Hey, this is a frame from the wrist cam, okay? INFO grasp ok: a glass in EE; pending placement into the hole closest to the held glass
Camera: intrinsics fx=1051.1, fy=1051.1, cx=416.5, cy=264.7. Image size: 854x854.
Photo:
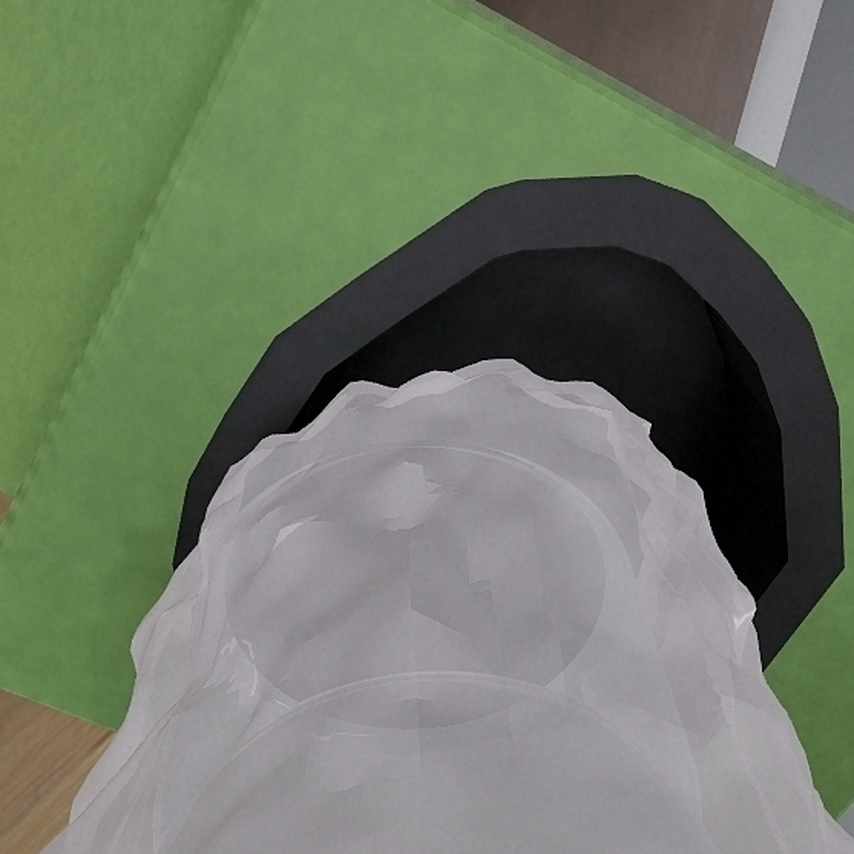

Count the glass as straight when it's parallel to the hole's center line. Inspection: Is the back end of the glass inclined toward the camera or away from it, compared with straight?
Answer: The back end is inclined 7° away from the camera.
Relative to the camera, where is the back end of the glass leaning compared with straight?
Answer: Away from the camera
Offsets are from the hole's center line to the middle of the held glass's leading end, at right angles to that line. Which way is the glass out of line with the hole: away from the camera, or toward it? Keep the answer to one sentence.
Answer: It is out of line away from the camera.
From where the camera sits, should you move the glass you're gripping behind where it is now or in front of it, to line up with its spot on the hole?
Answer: In front
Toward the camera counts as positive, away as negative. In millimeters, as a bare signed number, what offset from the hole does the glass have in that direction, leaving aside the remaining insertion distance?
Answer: -1.6
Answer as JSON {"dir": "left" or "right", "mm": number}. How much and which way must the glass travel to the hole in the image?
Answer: {"dir": "right", "mm": 9.9}
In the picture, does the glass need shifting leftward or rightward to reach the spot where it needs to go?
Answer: It needs shifting rightward.
